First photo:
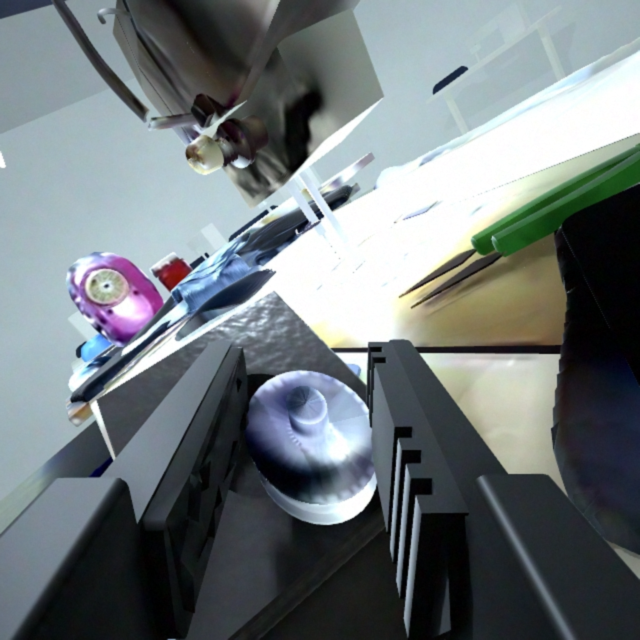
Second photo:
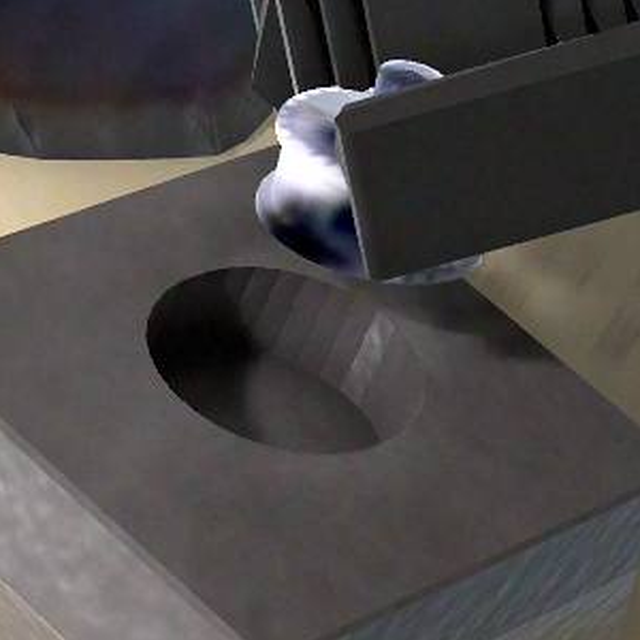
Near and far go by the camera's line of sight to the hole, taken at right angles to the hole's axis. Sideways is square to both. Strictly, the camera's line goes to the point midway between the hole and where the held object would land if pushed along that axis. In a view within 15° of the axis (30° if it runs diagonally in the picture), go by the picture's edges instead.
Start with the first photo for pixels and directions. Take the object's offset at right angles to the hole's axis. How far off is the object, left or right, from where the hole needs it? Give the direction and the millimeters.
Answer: 7 mm right
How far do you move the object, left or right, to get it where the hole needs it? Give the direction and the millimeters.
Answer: 7 mm left
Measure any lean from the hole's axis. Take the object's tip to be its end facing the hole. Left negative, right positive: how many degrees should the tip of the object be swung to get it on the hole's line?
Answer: 8°
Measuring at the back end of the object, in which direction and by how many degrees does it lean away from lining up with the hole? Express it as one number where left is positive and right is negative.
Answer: -8°
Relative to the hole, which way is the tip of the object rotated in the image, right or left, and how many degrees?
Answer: Left, 8 degrees
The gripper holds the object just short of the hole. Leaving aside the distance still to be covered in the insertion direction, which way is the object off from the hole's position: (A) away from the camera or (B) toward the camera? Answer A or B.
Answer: B
